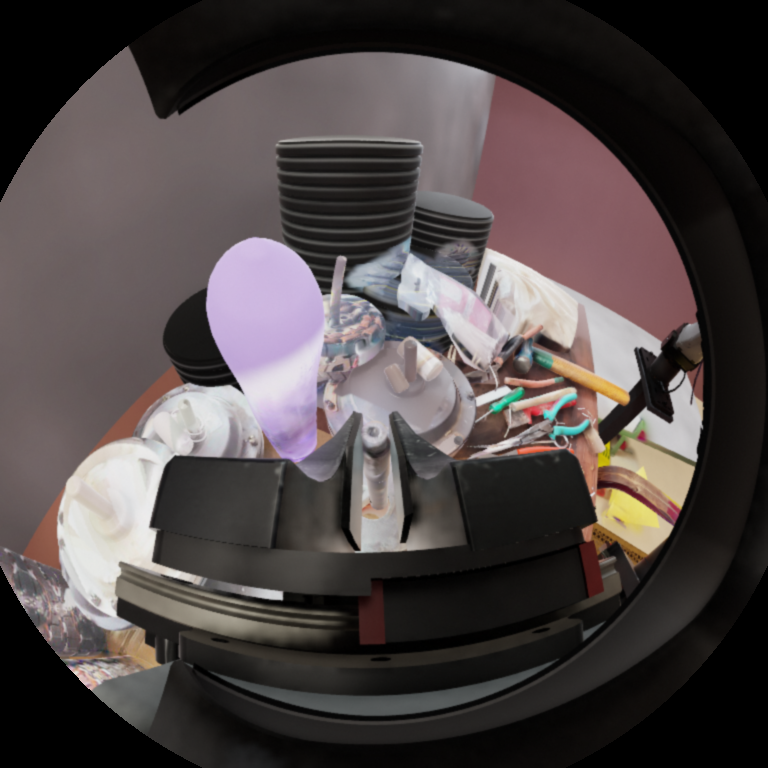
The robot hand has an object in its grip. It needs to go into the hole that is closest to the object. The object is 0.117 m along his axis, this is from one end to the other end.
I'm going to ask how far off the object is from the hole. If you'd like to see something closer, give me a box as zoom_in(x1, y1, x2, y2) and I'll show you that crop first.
zoom_in(330, 460, 430, 560)
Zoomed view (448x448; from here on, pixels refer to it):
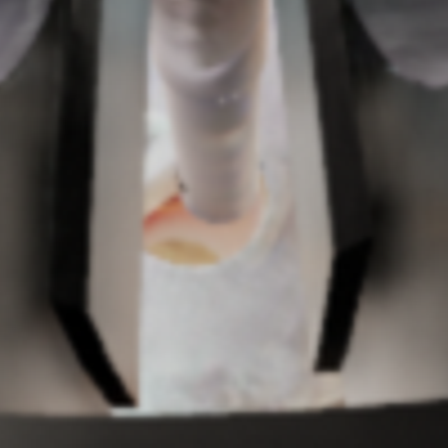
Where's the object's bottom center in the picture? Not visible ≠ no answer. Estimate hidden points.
(219, 188)
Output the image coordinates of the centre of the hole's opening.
(192, 195)
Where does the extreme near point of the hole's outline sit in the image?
(179, 265)
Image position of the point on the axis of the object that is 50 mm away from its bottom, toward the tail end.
(212, 96)
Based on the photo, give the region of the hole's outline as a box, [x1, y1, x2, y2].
[116, 126, 267, 266]
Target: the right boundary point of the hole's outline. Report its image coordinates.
(266, 208)
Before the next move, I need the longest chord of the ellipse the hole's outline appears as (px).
151 px
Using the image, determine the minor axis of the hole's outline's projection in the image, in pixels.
140 px
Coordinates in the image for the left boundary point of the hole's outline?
(118, 181)
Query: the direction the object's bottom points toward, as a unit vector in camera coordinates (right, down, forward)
[0.00, 0.63, 0.78]
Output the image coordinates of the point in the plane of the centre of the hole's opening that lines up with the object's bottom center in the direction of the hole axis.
(218, 193)
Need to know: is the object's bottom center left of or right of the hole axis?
Right
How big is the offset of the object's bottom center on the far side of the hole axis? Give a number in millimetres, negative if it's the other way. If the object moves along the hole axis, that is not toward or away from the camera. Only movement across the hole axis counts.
1.2
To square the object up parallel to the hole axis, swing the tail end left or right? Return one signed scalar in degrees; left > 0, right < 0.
-4.3
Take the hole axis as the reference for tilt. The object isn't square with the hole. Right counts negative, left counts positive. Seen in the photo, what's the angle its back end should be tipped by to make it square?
-4.3°
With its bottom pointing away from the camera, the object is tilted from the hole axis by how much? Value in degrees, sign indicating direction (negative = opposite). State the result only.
1.5
